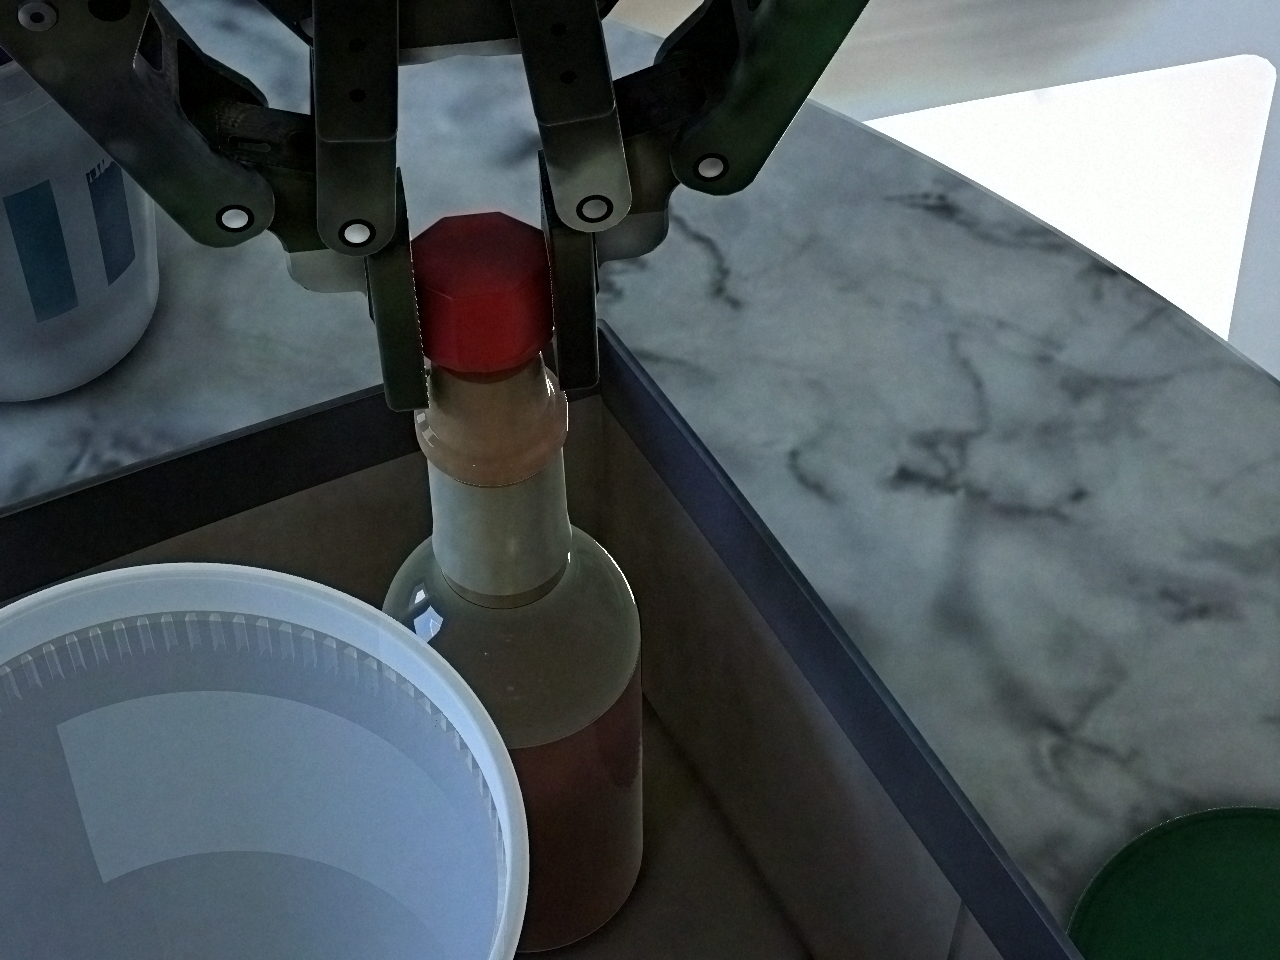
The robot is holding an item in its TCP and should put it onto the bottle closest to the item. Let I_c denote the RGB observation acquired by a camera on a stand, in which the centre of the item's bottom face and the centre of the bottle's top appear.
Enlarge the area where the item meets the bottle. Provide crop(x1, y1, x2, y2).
crop(340, 210, 580, 450)
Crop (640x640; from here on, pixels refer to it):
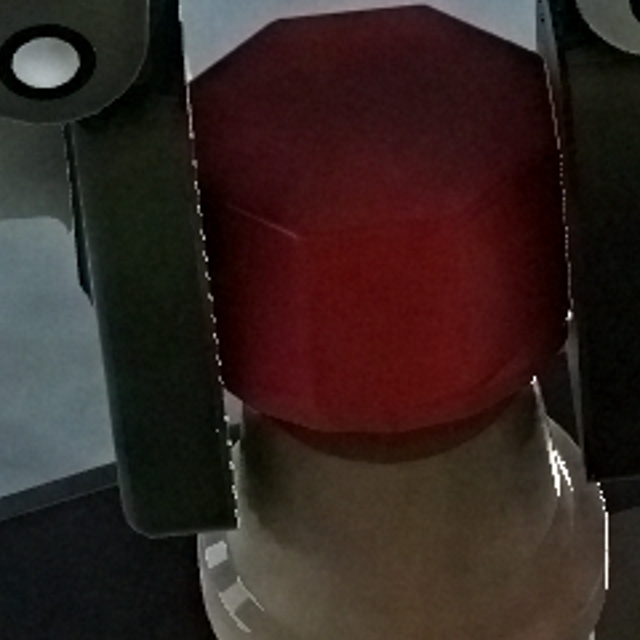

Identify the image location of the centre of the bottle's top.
[387, 351]

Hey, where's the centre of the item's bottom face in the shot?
[382, 313]

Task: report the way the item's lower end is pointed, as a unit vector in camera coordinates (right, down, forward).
[0.04, 0.76, 0.65]

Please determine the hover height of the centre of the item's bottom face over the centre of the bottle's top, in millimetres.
3.7 mm

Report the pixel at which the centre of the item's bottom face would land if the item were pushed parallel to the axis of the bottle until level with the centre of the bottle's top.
[385, 351]

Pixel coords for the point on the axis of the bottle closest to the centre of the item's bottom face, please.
[384, 313]

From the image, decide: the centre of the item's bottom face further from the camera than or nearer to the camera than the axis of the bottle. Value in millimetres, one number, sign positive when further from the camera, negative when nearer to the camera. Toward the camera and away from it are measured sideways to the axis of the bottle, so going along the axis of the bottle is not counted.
0.0

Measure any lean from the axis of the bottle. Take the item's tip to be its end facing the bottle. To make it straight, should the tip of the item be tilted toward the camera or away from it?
The tip should be tilted 13° away from the camera.

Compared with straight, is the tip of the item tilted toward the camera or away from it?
The tip is tilted 13° toward the camera.
